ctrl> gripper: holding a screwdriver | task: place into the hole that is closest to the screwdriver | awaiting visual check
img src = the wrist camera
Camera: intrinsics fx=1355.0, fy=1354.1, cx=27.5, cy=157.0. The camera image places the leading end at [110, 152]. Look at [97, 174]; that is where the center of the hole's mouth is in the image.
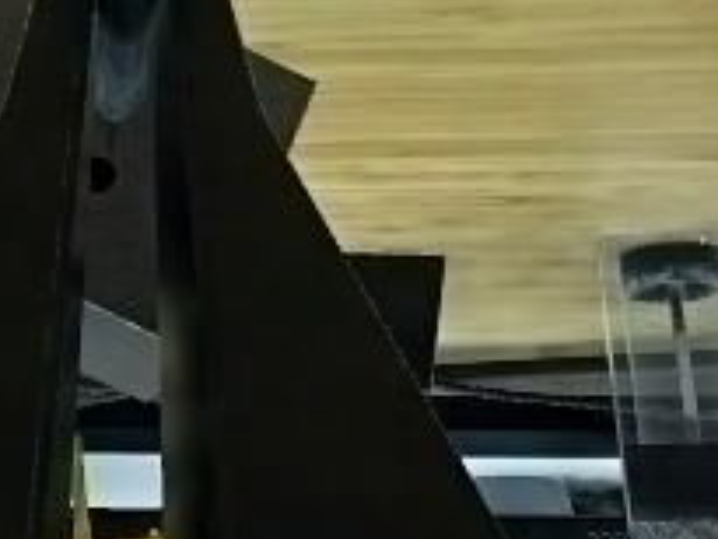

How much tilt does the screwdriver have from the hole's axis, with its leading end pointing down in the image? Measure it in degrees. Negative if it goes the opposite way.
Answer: -5.9
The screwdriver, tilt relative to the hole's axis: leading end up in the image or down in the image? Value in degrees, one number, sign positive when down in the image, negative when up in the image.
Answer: -5.9
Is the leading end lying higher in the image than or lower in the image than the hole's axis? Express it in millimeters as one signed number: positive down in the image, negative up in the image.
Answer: 0
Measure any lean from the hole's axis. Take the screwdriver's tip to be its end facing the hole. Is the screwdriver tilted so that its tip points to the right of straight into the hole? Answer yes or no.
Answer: yes
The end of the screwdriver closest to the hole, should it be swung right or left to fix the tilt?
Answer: It should be swung left.
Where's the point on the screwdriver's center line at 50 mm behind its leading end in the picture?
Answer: [121, 49]
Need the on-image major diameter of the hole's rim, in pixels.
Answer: 37 px
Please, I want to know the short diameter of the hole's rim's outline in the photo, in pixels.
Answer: 34 px
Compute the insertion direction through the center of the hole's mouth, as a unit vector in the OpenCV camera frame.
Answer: [-0.16, 0.33, 0.93]
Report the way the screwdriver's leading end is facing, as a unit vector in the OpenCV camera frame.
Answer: [0.03, 0.23, 0.97]
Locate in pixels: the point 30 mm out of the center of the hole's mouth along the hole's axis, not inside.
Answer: [143, 105]
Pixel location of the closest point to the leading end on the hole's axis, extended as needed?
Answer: [113, 151]
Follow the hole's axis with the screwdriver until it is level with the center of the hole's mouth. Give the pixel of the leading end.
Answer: [95, 175]
